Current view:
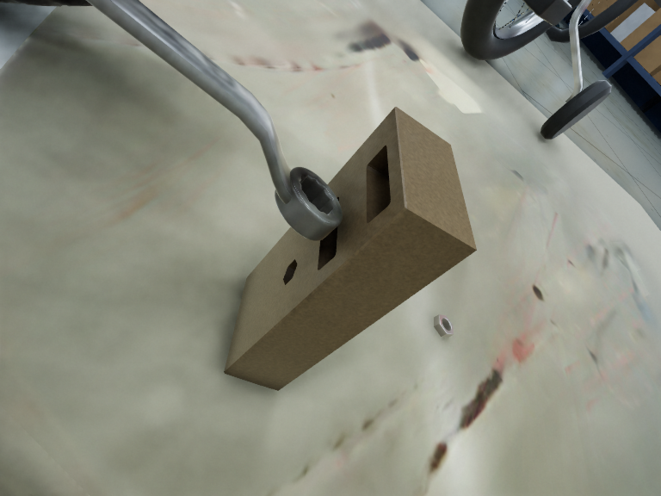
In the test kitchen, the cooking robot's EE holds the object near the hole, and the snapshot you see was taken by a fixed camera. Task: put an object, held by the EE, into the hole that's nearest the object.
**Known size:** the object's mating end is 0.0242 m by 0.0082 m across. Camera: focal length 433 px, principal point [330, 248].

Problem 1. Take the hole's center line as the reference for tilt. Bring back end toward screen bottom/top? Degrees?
Toward screen bottom, 7.1°
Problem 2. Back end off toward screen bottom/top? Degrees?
Toward screen top, 7.1°
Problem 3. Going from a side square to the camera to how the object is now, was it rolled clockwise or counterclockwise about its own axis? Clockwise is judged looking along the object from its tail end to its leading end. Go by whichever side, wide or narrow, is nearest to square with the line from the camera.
clockwise
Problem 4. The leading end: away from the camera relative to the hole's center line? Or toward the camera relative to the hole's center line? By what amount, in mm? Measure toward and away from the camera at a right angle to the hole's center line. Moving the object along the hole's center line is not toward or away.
2.3 mm toward
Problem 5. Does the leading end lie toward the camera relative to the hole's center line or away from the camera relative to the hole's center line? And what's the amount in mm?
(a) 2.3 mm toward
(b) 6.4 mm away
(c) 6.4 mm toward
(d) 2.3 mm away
a
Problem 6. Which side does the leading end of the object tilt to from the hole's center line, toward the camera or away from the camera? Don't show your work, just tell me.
away
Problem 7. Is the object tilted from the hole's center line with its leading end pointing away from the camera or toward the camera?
away
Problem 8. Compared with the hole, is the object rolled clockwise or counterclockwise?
counterclockwise
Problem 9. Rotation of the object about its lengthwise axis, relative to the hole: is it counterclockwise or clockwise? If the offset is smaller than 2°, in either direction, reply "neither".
counterclockwise
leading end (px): [334, 221]
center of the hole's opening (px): [328, 232]
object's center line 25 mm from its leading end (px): [265, 171]
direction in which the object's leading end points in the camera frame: [0.74, 0.50, 0.45]
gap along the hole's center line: 0.9 mm
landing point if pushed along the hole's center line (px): [337, 222]
